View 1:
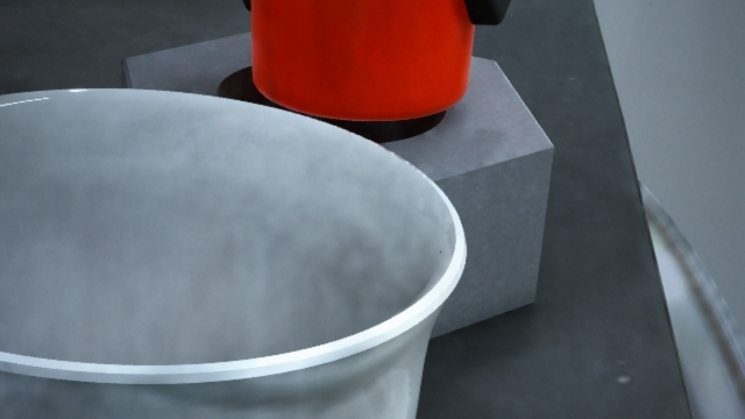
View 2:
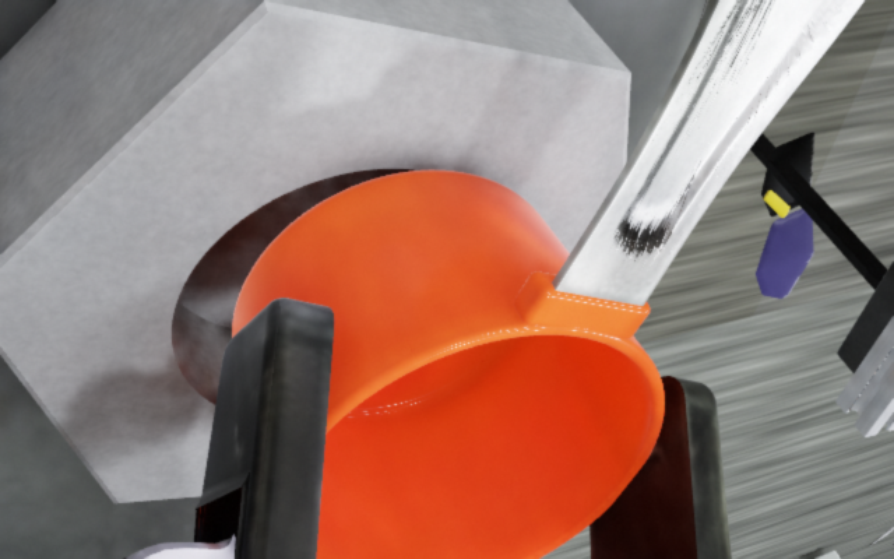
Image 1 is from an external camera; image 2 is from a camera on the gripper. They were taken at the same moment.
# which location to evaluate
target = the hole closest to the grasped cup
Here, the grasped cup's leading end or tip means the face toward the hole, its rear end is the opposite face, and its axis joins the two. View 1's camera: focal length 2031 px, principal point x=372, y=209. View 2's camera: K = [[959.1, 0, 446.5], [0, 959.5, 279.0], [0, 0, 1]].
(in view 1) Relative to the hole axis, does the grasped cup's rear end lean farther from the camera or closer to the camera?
Farther
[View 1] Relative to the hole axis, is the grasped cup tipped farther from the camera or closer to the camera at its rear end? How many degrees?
Farther, 3.8°
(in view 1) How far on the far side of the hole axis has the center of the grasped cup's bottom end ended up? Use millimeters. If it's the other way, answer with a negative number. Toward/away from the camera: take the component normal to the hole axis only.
2.2
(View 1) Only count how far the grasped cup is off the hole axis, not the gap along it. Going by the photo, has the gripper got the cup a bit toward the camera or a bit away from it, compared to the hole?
A bit away from the camera, 2.2 mm.
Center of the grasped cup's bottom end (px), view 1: x=359, y=90
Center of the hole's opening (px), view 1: x=331, y=99
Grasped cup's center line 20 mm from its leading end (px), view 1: x=363, y=8
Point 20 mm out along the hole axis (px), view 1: x=337, y=19
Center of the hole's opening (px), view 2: x=351, y=309
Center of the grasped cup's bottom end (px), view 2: x=395, y=299
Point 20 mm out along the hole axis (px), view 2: x=393, y=409
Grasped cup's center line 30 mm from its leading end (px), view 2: x=463, y=449
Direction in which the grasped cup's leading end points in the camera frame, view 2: [-0.34, -0.64, 0.69]
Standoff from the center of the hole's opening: 1.9 mm
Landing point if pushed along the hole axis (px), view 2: x=391, y=291
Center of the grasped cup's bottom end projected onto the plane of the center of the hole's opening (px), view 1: x=359, y=98
